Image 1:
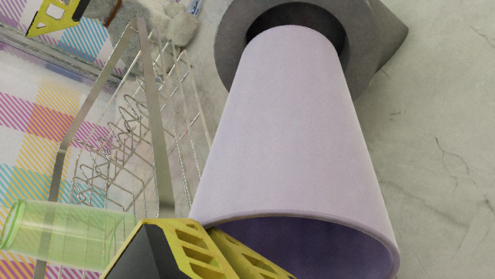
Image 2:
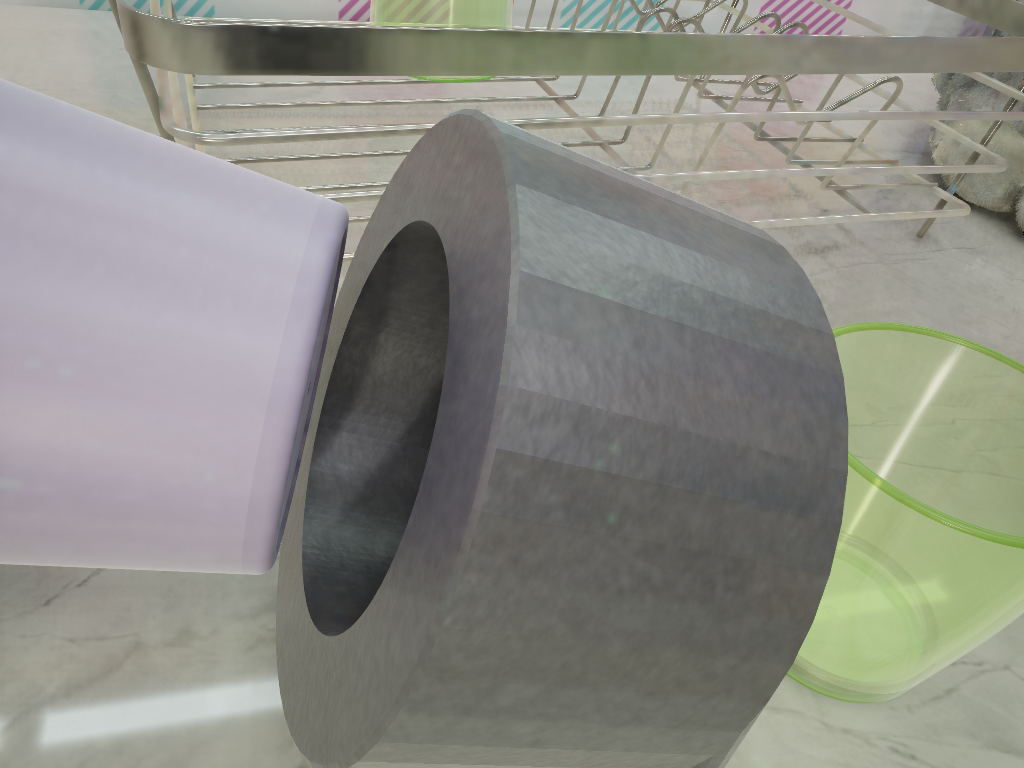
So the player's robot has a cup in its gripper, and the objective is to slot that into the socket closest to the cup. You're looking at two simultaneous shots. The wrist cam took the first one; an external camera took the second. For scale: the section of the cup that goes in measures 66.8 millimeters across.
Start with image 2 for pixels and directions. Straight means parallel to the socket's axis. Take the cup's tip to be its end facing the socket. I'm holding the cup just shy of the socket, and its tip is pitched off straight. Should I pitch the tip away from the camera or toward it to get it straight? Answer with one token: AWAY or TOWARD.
AWAY

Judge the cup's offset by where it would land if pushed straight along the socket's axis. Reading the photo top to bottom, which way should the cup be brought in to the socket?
Toward the bottom

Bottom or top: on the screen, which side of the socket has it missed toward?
top

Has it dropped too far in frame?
No

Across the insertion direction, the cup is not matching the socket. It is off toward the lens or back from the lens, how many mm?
Back from the lens, 2.9 mm.

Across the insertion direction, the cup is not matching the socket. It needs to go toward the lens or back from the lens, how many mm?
Toward the lens, 2.9 mm.

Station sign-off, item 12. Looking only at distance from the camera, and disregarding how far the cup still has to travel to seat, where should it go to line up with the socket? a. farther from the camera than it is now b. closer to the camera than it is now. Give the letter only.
b
